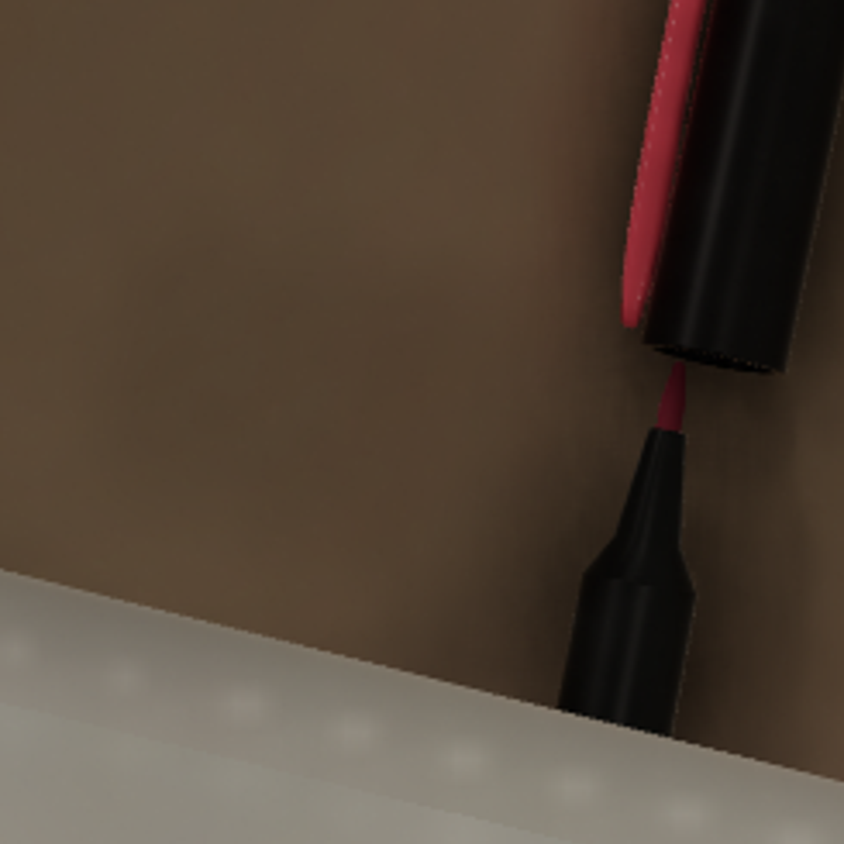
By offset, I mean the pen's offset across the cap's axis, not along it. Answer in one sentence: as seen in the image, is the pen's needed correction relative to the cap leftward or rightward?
Its needed correction is rightward.
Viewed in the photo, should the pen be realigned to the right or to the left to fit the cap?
Right
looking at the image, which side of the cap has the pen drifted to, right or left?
left
